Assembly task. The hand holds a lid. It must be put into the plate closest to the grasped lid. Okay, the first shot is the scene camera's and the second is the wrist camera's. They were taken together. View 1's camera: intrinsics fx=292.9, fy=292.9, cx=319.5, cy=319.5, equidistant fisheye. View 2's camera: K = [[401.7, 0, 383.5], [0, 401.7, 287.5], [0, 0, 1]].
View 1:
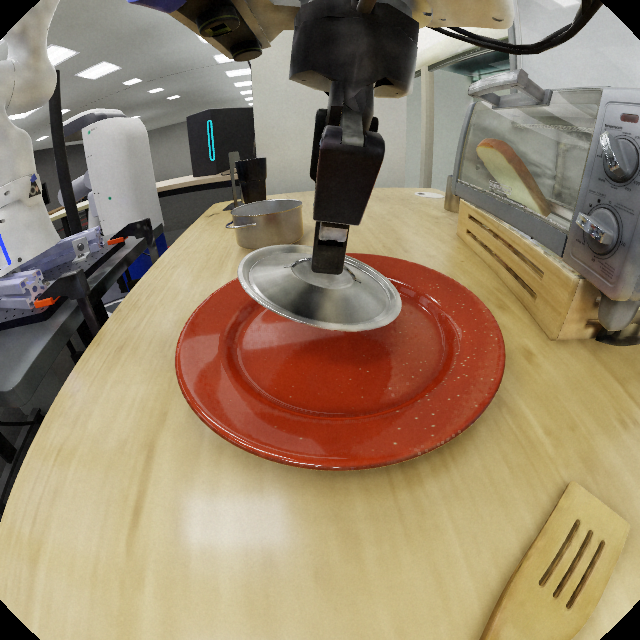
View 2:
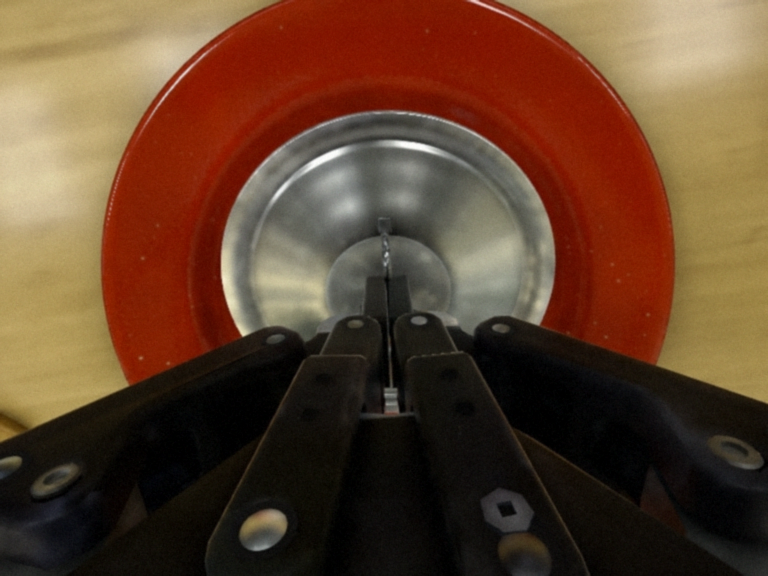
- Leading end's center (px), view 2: (387,283)
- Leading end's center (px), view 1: (320,283)
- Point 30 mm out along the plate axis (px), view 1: (338,277)
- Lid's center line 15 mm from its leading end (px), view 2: (388,302)
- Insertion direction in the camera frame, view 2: [0.01, -0.19, 0.98]
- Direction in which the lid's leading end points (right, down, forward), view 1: [-0.23, 0.80, 0.55]
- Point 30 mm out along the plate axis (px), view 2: (387,319)
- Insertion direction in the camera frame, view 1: [0.06, 0.82, 0.56]
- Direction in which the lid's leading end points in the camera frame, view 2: [-0.01, -0.46, 0.89]
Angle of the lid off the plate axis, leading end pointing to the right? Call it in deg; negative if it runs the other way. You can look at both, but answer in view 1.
-16
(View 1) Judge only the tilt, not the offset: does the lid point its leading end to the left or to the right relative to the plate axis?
Left
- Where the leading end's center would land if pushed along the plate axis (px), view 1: (322,312)
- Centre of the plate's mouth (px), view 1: (339,312)
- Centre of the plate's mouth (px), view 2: (387,301)
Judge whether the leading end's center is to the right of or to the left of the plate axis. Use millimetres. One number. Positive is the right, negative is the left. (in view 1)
-13.1
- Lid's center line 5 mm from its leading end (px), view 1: (322,277)
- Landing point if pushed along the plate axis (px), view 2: (387,273)
